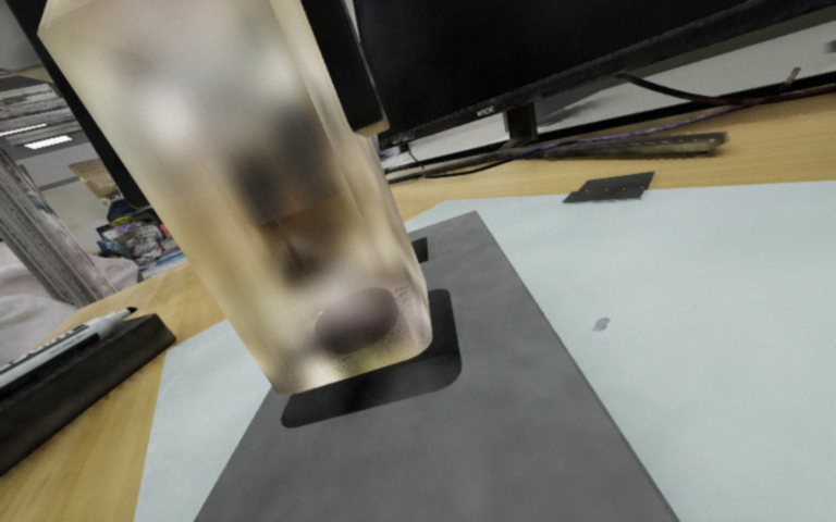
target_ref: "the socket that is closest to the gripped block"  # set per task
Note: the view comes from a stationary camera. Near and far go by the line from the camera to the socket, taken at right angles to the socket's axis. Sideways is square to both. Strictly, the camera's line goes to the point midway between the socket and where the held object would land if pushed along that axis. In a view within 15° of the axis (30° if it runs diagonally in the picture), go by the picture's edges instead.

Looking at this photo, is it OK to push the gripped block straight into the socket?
No. Twist the gripped block 2° clockwise, as seen from its rear end. Shift the gripped block 2.4 mm nearer to the camera. Then guide it straight in.
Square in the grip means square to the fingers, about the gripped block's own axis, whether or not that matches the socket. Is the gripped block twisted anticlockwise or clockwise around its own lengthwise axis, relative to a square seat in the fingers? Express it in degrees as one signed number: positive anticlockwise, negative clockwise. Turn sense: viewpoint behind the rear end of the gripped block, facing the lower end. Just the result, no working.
-1
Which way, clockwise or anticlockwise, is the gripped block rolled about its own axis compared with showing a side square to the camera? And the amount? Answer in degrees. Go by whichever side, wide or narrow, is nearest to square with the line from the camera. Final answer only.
21° clockwise
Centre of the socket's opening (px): (377, 344)
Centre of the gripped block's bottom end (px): (362, 329)
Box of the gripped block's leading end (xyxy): [271, 277, 435, 404]
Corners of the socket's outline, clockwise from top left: (326, 322), (448, 285), (465, 383), (272, 433)
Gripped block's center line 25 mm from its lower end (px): (322, 247)
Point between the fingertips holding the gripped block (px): (276, 169)
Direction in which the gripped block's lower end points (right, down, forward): [0.33, 0.87, 0.36]
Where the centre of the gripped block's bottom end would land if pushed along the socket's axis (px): (369, 343)
